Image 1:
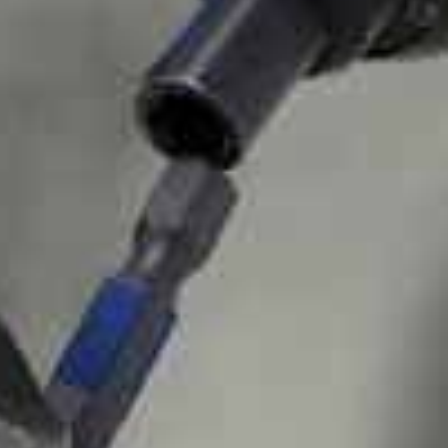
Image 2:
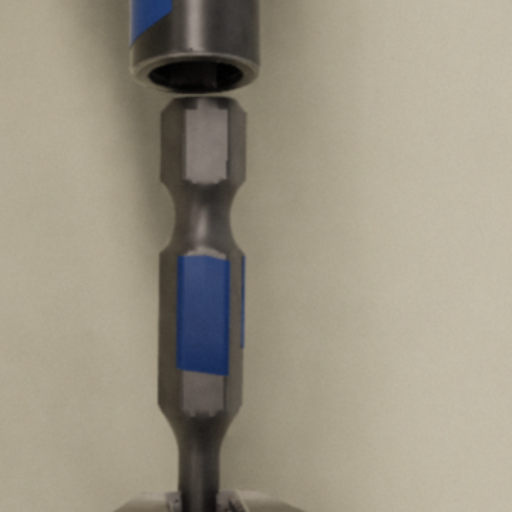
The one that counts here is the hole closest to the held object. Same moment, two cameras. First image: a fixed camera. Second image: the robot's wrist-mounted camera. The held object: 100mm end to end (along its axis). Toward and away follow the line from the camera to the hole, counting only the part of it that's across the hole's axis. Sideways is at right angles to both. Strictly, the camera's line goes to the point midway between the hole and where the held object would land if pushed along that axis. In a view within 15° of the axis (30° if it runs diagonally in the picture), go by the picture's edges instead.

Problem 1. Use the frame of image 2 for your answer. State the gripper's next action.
Tilt the held object's rear end 11° closer to the camera, pivoting on its leading end. Move the held object 0.6 mm left and 4.8 mm closer to the camera. Then slide it straight in.

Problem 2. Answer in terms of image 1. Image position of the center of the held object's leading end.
(206, 177)

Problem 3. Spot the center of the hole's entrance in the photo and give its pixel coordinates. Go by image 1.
(187, 127)

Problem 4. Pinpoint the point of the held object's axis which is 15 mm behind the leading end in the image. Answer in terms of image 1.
(125, 328)

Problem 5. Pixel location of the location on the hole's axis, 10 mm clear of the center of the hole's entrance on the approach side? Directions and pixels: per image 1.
(126, 209)

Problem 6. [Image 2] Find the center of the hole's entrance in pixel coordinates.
(195, 75)

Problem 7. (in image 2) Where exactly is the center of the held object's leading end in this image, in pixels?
(203, 99)

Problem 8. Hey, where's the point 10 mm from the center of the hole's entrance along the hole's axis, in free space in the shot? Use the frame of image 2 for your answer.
(194, 200)

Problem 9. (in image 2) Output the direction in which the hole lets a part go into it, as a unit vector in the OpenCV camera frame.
[0.02, -0.99, 0.10]

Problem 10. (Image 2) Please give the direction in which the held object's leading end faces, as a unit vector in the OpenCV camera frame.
[0.00, -1.00, -0.08]

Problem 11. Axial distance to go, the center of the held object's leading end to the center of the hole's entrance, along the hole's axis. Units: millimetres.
0.5 mm

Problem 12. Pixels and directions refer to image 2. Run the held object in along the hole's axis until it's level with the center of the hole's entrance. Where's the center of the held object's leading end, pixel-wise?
(203, 93)

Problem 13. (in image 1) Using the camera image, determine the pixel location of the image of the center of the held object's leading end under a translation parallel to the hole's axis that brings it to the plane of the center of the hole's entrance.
(208, 173)

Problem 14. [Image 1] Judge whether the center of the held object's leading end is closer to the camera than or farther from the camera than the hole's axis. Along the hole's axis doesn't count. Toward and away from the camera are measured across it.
farther
